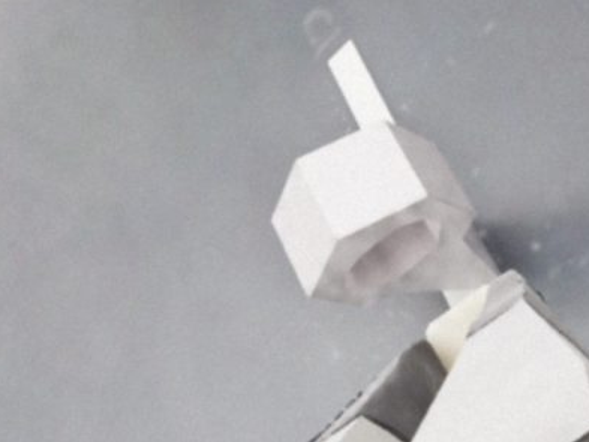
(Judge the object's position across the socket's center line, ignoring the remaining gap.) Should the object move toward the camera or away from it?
away
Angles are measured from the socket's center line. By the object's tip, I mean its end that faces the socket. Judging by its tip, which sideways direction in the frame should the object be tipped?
Right
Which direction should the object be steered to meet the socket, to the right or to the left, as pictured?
It should be steered to the left.
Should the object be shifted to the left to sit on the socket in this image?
Yes
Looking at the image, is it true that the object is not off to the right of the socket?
No
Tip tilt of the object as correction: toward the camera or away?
As correction, the tip should be tilted 13° away from the camera.
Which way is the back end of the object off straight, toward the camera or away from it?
Away from the camera, by 13°.
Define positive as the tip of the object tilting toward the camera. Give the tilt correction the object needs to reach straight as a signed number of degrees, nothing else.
-13
